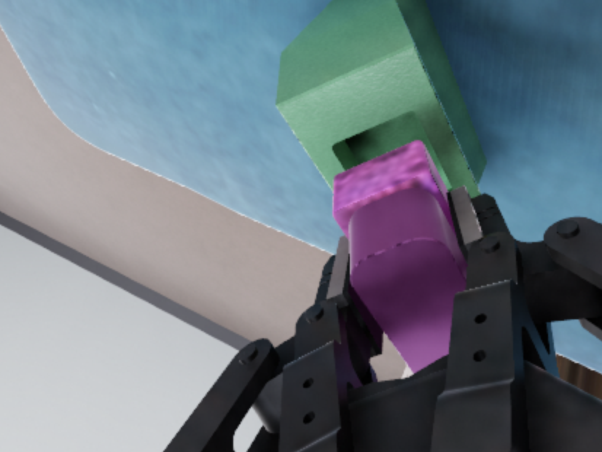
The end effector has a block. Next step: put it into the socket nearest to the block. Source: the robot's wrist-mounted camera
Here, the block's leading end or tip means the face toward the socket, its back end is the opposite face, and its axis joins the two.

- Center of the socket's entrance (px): (404, 187)
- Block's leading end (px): (413, 224)
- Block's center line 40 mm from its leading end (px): (431, 318)
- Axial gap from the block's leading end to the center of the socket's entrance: 27.5 mm
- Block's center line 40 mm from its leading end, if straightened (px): (438, 324)
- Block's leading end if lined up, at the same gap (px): (416, 237)

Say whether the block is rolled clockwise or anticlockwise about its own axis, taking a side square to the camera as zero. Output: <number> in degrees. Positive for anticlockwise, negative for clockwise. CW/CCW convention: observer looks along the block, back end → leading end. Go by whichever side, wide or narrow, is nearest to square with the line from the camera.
15

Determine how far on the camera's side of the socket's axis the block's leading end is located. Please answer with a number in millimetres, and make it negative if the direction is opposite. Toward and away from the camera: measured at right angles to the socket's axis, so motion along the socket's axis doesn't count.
6.3

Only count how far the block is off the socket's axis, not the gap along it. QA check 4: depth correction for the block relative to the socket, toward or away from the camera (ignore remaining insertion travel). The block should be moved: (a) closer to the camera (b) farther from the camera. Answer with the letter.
b

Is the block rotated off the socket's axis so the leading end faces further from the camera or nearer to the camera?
Further

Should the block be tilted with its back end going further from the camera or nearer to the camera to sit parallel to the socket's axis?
Further
